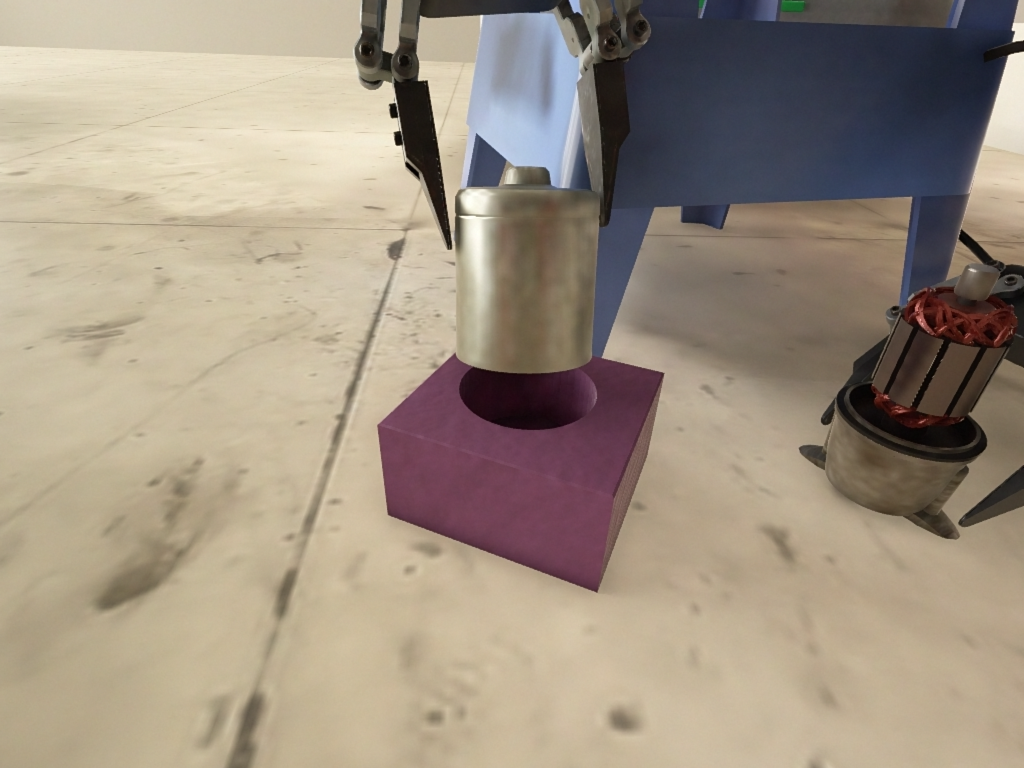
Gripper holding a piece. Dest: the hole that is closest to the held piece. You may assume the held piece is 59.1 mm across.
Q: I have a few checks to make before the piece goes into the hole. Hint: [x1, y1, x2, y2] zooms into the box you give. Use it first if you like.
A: [290, 60, 730, 500]
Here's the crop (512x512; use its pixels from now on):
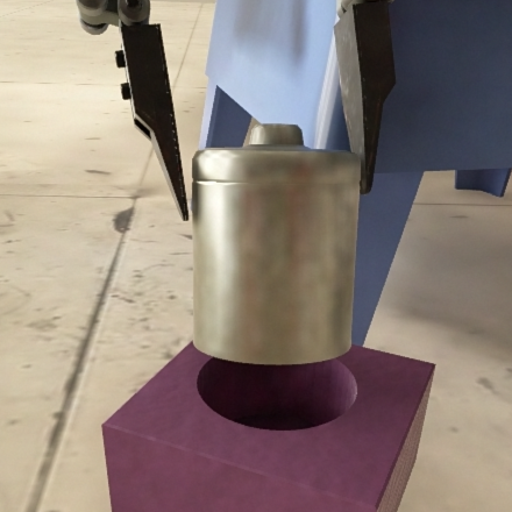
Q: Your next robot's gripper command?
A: Swing the piece's top 15 degrees closer to the camera, pivoting on its leading end. Move the piece 0.003 m right. Then slide it straight in.
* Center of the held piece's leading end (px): [271, 342]
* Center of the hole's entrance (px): [276, 381]
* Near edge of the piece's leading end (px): [269, 364]
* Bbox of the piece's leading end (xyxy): [192, 324, 351, 364]
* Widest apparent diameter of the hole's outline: 160 px
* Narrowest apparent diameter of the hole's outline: 88 px
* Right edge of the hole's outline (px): [357, 386]
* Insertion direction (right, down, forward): [-0.03, 0.84, 0.54]
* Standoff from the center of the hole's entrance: 0.018 m
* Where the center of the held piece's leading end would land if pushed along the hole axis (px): [269, 381]
